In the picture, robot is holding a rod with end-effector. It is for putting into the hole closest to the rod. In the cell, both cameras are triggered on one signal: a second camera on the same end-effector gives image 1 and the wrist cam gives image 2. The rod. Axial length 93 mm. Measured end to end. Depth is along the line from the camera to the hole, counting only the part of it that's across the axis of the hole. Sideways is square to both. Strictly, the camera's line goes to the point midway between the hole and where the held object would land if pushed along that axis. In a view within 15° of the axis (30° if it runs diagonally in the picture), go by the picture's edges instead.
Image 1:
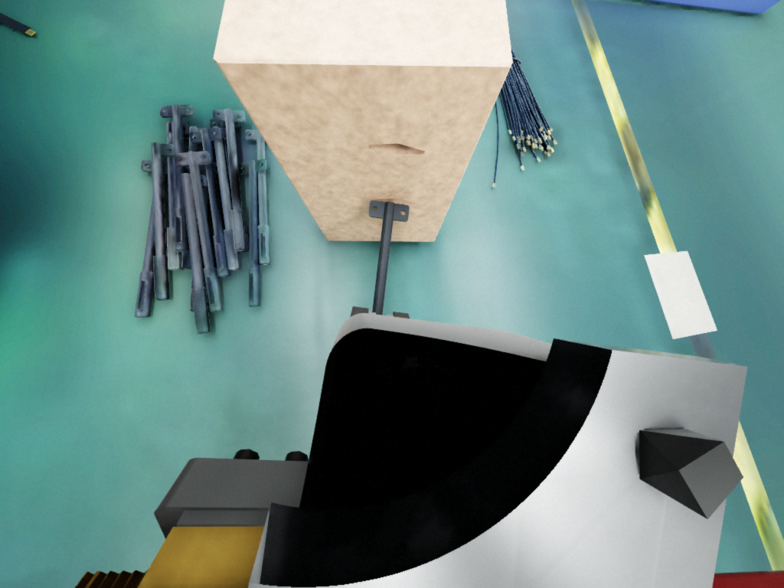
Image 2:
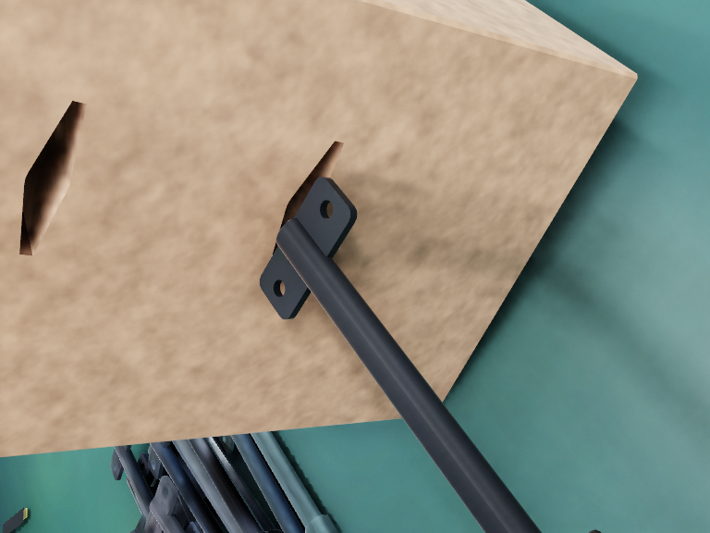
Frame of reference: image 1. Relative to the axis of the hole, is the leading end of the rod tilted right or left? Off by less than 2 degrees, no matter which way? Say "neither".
Right
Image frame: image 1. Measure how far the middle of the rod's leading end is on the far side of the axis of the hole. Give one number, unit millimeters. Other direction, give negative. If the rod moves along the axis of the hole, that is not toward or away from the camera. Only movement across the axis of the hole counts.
-2
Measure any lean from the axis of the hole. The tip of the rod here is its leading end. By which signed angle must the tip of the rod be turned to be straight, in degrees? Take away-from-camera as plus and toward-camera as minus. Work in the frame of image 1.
+11°
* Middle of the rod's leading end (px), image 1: [390, 202]
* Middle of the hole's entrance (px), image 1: [395, 201]
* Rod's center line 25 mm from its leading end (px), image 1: [383, 257]
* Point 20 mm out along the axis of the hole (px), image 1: [394, 241]
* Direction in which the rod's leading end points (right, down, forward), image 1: [0.11, -0.99, 0.00]
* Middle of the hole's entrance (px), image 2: [302, 206]
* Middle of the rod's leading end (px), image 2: [288, 230]
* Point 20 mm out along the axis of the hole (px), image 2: [372, 310]
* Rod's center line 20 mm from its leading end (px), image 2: [377, 350]
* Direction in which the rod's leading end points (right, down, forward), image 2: [-0.54, -0.69, 0.49]
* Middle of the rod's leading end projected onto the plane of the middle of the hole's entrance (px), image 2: [282, 220]
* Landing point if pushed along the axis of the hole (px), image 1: [390, 198]
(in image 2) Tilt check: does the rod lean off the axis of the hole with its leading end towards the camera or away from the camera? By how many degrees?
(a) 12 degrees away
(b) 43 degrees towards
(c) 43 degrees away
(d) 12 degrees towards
d
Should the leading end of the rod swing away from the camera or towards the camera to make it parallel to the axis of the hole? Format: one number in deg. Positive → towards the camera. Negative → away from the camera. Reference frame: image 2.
-12
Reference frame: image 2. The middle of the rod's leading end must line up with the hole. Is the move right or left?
Right
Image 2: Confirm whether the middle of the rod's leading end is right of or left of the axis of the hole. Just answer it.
Left
